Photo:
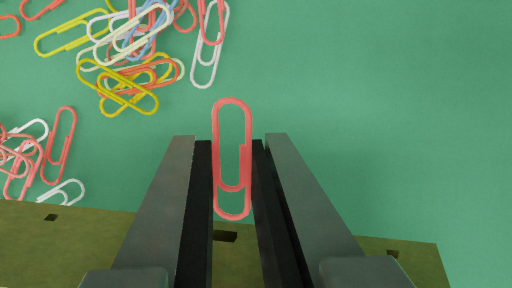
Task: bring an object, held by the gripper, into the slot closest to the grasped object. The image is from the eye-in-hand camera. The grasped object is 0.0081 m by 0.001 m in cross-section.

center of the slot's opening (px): (212, 234)
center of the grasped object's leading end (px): (231, 219)
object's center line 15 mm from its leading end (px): (230, 158)
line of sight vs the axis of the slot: 52°
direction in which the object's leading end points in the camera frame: [-0.02, 0.85, 0.52]
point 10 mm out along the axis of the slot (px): (211, 195)

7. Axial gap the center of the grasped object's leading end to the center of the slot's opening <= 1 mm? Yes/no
no
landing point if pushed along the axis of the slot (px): (231, 242)

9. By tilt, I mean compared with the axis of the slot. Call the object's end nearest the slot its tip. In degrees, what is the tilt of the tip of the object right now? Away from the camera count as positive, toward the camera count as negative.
+5°

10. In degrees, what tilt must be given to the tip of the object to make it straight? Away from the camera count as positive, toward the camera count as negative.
-5°

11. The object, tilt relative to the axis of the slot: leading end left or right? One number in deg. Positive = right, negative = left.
0

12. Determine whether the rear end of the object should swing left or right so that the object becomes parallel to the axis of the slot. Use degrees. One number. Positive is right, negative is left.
0

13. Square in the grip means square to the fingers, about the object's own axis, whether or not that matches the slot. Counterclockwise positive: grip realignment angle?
+15°

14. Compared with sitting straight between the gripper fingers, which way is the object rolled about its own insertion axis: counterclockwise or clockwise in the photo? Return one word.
clockwise

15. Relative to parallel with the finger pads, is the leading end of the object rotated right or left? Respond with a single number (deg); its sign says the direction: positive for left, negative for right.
0

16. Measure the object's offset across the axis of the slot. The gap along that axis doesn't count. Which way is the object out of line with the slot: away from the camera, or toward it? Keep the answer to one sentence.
It is out of line toward the camera.

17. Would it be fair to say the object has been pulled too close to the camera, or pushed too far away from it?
pulled

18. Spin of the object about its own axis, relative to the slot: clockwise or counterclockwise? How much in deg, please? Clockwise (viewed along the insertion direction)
1° clockwise
